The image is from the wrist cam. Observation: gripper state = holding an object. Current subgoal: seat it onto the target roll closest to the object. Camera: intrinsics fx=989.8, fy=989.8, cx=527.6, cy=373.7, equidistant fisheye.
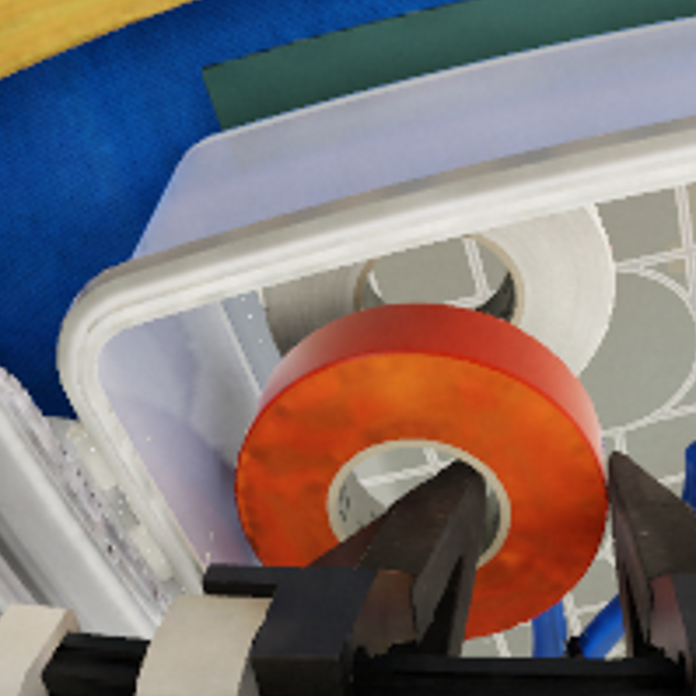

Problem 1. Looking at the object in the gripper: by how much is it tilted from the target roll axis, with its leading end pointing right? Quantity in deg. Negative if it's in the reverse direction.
+6

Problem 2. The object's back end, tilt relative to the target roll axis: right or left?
Left

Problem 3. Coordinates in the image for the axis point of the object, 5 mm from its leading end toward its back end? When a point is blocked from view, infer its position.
(424, 472)

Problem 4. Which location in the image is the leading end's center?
(426, 457)

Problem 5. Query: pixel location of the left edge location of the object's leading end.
(255, 456)

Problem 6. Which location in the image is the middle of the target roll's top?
(439, 302)

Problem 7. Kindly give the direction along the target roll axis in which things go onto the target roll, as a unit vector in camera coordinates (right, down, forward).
[-0.11, -0.60, 0.80]

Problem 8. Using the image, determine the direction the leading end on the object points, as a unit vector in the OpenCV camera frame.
[0.00, -0.52, 0.85]

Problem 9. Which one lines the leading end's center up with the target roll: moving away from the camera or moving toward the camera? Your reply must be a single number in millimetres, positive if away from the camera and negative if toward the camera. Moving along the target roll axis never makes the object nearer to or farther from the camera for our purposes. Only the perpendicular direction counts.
-26.8

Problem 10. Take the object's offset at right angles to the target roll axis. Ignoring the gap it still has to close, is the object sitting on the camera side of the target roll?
No

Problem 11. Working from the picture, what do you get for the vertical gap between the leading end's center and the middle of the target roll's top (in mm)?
17.7 mm

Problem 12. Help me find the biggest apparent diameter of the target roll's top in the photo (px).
354 px

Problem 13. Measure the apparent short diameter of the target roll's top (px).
296 px

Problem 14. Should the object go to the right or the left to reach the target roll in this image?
The right

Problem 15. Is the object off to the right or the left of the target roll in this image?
The left

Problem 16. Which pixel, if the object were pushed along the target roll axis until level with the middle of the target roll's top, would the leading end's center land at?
(423, 405)

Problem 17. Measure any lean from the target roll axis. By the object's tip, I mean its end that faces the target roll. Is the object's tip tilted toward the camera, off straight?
No.

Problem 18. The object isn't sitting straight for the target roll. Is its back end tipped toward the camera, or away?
Toward
